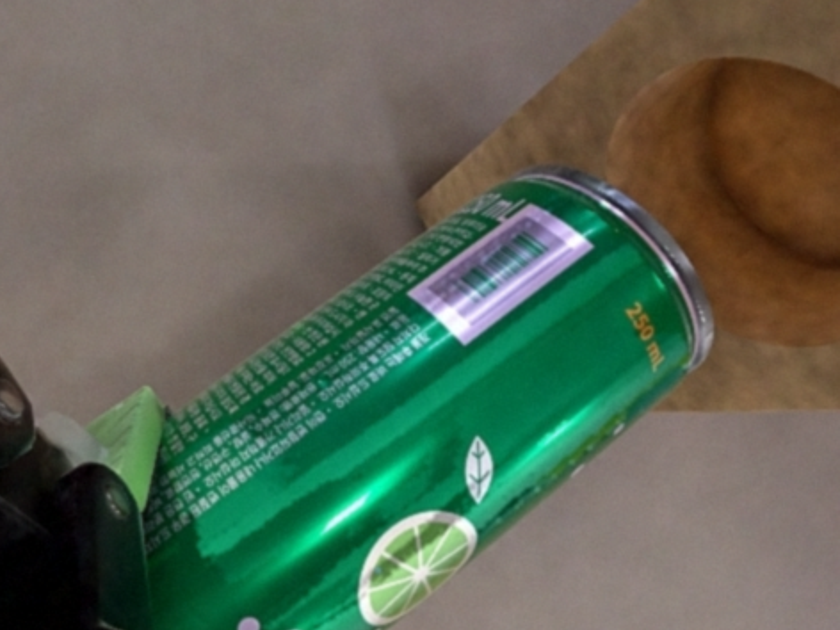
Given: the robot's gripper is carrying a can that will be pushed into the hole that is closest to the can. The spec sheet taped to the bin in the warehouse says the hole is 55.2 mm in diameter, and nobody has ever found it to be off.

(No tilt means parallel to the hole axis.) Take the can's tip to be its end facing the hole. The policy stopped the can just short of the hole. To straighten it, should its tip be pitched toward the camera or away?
Its tip should be pitched away from the camera.

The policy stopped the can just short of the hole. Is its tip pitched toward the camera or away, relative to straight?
Its tip is pitched toward the camera.

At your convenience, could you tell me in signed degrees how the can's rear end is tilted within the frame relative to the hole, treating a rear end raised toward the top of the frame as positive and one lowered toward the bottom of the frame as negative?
-5°

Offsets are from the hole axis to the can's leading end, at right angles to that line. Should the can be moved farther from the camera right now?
No

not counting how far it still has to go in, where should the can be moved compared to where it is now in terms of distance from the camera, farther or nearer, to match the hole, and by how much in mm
nearer, 18 mm

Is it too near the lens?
No
